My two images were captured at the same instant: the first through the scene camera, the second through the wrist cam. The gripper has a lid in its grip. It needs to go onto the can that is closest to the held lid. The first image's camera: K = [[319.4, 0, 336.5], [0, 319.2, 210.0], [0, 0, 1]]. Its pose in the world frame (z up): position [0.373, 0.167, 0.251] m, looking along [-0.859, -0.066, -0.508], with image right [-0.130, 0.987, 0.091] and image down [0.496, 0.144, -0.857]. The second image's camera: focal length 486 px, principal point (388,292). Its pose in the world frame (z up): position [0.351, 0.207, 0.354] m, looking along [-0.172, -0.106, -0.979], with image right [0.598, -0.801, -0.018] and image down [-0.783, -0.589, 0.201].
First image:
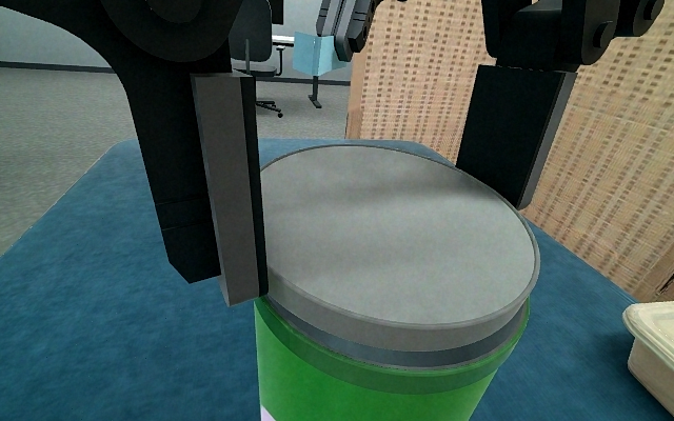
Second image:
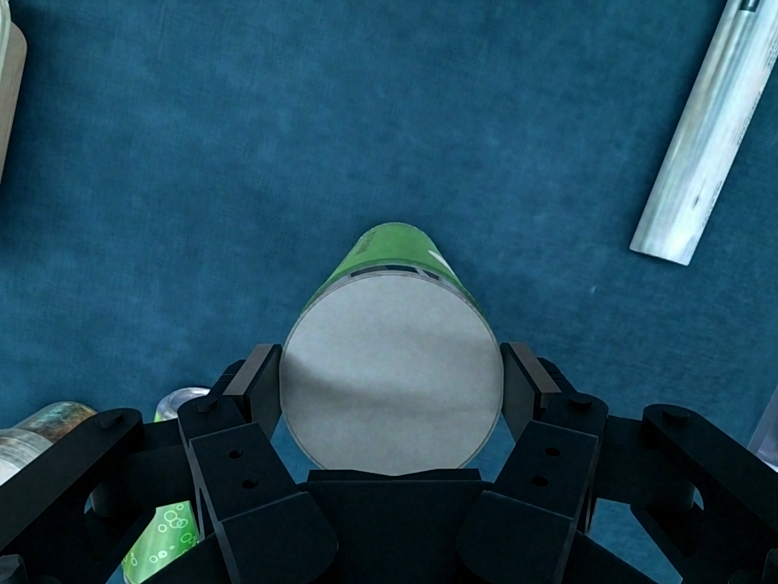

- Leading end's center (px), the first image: (380,224)
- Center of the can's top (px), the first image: (385,248)
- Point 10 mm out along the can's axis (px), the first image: (392,215)
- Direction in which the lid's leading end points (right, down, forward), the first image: [-0.11, 0.81, 0.57]
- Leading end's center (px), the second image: (391,378)
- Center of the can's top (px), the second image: (391,362)
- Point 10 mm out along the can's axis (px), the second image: (391,373)
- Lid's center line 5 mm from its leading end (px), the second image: (391,383)
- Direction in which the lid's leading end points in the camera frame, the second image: [0.00, -0.12, 0.99]
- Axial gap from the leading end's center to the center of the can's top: 5.1 mm
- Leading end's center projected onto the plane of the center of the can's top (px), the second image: (391,373)
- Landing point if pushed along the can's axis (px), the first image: (377,240)
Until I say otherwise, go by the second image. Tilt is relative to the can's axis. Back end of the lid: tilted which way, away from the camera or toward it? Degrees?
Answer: Toward the camera, 5°
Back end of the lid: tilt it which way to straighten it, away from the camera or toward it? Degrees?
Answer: Away from the camera, 5°
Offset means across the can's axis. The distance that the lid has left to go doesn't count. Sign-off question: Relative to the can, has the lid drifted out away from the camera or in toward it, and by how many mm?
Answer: Out away from the camera, 3.7 mm
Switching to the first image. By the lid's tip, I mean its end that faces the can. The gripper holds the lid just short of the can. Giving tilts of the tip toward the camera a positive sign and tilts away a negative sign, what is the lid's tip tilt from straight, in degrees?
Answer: -4°
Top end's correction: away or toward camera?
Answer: away
